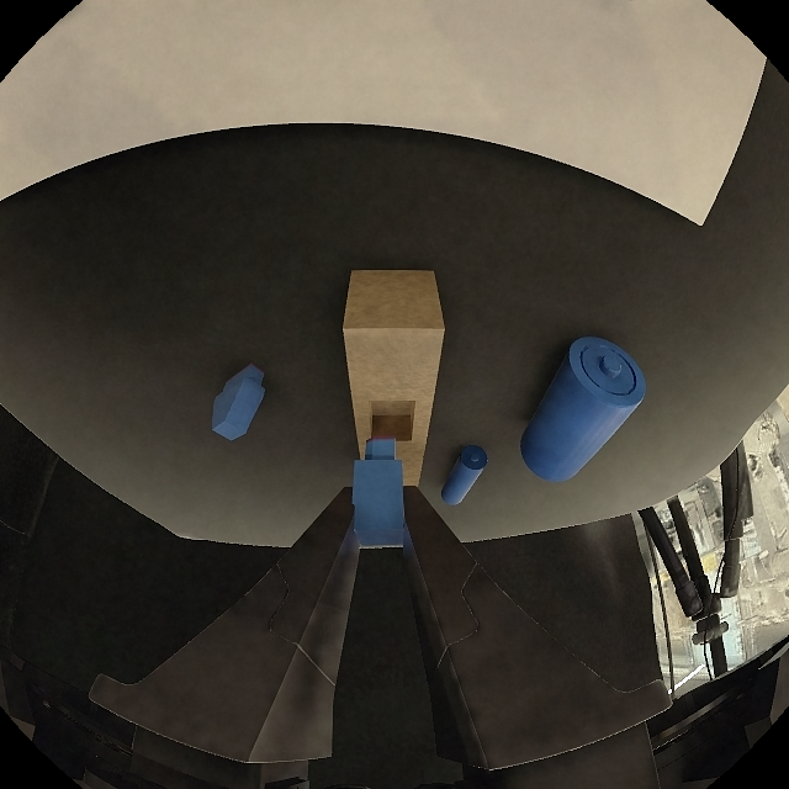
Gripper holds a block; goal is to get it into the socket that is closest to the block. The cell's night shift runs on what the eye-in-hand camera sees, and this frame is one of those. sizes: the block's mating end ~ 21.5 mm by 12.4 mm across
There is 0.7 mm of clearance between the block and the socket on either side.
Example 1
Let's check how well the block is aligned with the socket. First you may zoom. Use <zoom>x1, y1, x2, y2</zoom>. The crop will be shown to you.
<zoom>250, 370, 450, 570</zoom>
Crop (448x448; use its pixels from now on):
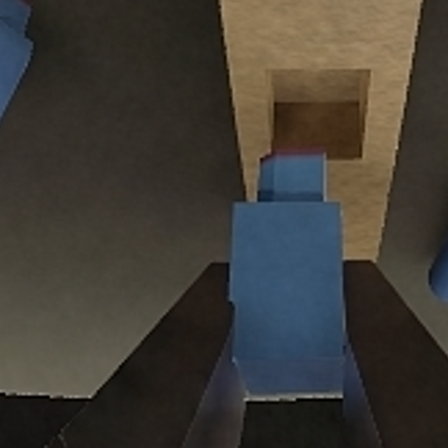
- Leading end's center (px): (295, 178)
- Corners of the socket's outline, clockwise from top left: (264, 68), (371, 68), (361, 159), (271, 160)
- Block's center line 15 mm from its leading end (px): (293, 285)
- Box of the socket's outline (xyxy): [264, 68, 371, 160]
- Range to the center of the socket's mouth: 10.9 cm
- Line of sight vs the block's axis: 63°
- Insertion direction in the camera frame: [-0.01, -0.78, 0.62]
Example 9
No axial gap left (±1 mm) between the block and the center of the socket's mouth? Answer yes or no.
No
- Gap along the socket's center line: 10.1 mm
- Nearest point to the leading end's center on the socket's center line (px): (317, 180)
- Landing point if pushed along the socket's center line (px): (295, 115)
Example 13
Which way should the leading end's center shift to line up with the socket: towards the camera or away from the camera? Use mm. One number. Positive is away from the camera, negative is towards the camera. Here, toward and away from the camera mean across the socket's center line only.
0.6
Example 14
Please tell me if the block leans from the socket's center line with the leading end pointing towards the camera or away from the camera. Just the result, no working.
Towards
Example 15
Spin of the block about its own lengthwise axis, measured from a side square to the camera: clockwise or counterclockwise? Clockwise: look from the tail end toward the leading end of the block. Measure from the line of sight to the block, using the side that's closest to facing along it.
Counterclockwise
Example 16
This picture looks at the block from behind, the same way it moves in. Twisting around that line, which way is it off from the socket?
Counterclockwise.
